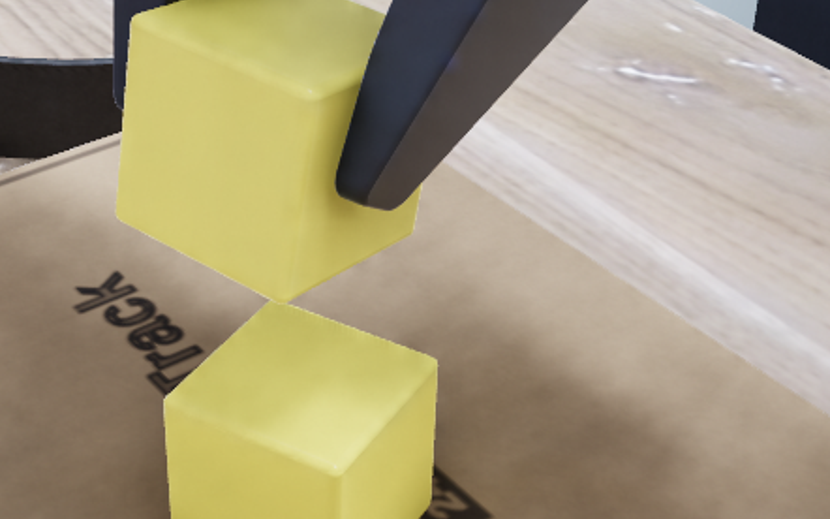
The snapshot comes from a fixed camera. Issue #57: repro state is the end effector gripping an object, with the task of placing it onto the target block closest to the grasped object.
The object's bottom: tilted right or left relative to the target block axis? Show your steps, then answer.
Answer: Bottom at [265, 228]
20 mm back along its center line: [286, 70]
If it were straight, that would be at [262, 76]
The difference has a component of 23.9 px right
At about 9.09 px/mm, that's 23.9 / 9.09 = 2.6 mm
Its tail end leans asin(2.6 / 20) = 7° that way, so its bottom points left
Answer: Left

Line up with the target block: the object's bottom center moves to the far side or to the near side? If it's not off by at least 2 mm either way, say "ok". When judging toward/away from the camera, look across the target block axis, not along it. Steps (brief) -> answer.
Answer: Bottom at [265, 228], target block at [302, 377]
Gap along the axis ≈ 22.7 mm
Pushed straight on, it lands at [268, 381]
Its miss has a component of 3.9 px to the near side
Scale that way ≈ 5.09 px/mm
Offset = 3.9 / 5.09 = 0.8 mm
Answer: ok

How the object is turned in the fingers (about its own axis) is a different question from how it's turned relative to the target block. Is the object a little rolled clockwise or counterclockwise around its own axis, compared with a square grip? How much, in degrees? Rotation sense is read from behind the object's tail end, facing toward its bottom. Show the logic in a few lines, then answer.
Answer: Across its bottom, its midline runs from [184, 188] to [352, 271]
Square in the fingers, that would run from [177, 191] to [358, 267]
So it's rolled about 6° clockwise
Answer: 6° clockwise

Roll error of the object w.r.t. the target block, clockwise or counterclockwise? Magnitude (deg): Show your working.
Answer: Across its bottom, its midline runs from [184, 188] to [352, 271]
Matched to the target block, that would run from [176, 191] to [359, 266]
So it's rolled about 7° clockwise
Answer: 7° clockwise

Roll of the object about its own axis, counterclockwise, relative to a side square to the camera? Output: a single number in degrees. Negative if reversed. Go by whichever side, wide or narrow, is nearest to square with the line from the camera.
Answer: -36

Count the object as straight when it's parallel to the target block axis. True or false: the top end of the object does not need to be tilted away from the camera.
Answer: True
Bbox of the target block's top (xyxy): [158, 293, 442, 473]
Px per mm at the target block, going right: 8.1
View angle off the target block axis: 51°
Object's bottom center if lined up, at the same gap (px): [301, 224]
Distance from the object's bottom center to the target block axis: 4.2 mm
